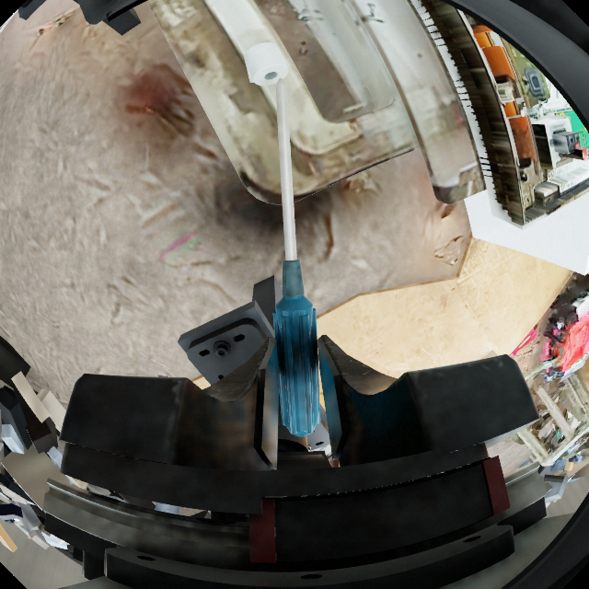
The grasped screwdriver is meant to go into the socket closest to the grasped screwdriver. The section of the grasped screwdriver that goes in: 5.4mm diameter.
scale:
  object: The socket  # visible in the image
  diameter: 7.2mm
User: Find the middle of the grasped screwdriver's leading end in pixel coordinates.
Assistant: (280, 78)
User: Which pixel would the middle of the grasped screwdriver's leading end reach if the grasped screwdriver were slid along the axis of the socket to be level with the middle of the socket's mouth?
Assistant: (278, 73)
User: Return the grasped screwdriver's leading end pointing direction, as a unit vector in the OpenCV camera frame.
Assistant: [-0.05, -0.97, -0.25]
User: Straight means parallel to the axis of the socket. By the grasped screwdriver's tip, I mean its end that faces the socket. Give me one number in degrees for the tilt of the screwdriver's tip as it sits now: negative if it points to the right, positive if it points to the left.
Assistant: -16°
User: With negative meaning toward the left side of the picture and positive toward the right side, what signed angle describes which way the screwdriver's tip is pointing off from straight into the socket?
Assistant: +16°
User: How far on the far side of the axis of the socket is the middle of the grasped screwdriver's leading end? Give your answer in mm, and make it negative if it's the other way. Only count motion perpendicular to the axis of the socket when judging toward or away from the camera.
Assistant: 0.7
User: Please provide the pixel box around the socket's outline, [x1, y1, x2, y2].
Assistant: [264, 71, 277, 79]
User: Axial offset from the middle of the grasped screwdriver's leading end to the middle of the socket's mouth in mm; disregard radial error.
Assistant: 3.2 mm
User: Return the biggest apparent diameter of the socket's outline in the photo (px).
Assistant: 14 px
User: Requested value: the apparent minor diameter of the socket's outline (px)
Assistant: 7 px
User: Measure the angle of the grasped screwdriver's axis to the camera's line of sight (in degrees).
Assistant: 59 degrees
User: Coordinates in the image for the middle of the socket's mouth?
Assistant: (271, 75)
